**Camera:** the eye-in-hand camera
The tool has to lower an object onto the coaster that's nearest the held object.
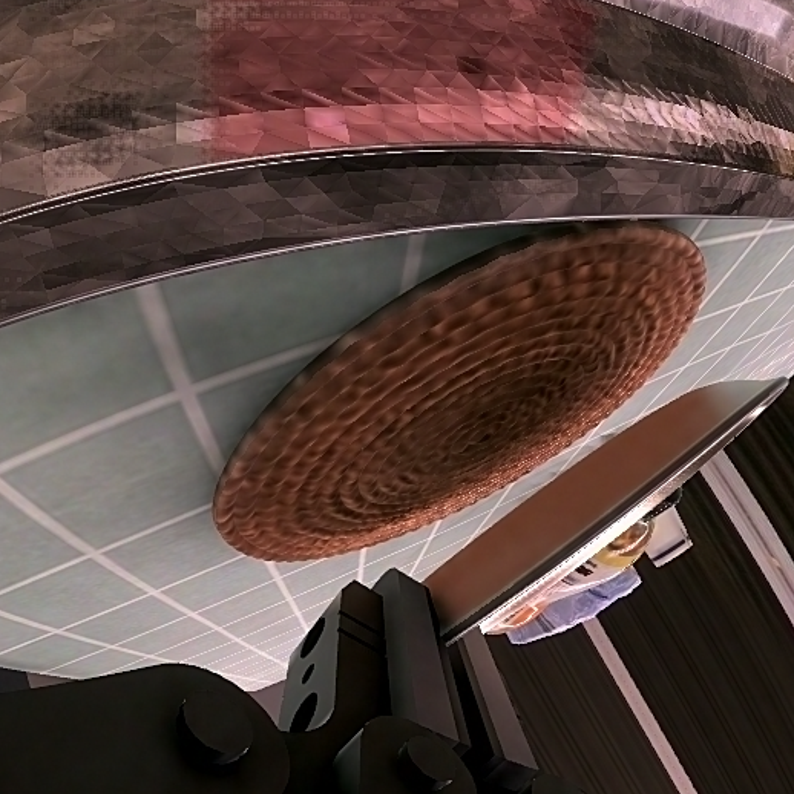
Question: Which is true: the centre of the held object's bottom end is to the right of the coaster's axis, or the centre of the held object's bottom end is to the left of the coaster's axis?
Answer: Left
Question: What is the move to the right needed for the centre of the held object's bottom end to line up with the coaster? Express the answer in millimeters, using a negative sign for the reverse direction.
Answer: 1.9
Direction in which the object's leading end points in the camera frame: [-0.57, -0.75, 0.34]
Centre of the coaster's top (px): [488, 435]
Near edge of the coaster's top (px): [414, 305]
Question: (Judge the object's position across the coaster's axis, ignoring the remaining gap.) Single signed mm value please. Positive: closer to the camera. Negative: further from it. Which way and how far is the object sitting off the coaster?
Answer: 14.0
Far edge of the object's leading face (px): [546, 545]
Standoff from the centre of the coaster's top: 32.4 mm
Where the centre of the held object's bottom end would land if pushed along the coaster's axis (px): [475, 426]
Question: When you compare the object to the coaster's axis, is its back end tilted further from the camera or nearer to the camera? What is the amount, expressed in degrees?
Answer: Nearer, 1°
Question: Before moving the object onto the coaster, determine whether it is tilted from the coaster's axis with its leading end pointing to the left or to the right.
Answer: Left
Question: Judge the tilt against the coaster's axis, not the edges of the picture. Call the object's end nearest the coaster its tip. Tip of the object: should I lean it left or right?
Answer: Right.
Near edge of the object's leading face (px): [514, 498]
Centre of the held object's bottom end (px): [536, 531]
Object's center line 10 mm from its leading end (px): [560, 563]
